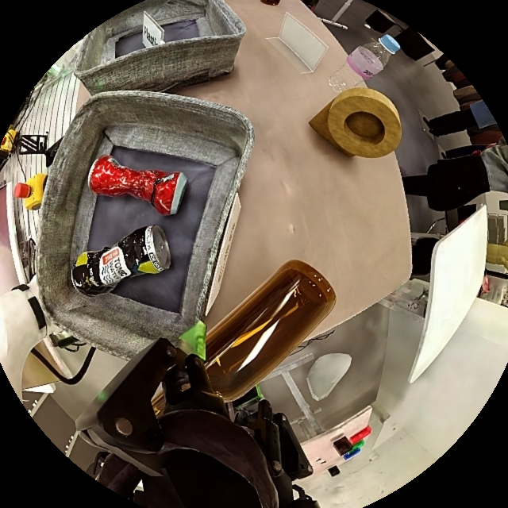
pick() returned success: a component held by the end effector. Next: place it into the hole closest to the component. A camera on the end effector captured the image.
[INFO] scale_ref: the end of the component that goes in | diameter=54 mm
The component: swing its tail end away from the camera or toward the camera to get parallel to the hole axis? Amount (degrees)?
12° away
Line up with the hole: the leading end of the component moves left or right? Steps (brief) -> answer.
Leading end at (313, 281), hole at (364, 129)
Gap along the axis ≈ 200.3 mm
Pushed straight in, it lands at (354, 131)
Its miss has a component of 9.6 px left
Scale that way ≈ 0.77 px/mm
Offset = 9.6 / 0.77 = 12.5 mm
So: Right
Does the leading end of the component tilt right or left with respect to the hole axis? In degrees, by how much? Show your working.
Leading end at (313, 281)
50 mm back along its center line: (268, 326)
If it were straight, that would be at (288, 339)
The difference has a component of 23.0 px left
At about 1.3 px/mm, that's 23.0 / 1.3 = 17.7 mm
Its tail end leans asin(17.7 / 50) = 21° that way, so its leading end points right
So: 21° right
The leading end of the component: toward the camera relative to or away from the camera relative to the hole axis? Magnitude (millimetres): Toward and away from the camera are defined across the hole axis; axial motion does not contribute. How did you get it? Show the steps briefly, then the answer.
Leading end at (313, 281), hole at (364, 129)
Gap along the axis ≈ 200.3 mm
Pushed straight in, it lands at (354, 131)
Its miss has a component of 4.5 px away from the camera
Scale that way ≈ 0.61 px/mm
Offset = 4.5 / 0.61 = 7.4 mm
So: 7.4 mm away
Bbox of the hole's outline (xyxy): [343, 111, 385, 146]
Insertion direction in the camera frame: [0.41, -0.89, 0.20]
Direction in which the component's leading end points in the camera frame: [0.73, -0.64, 0.22]
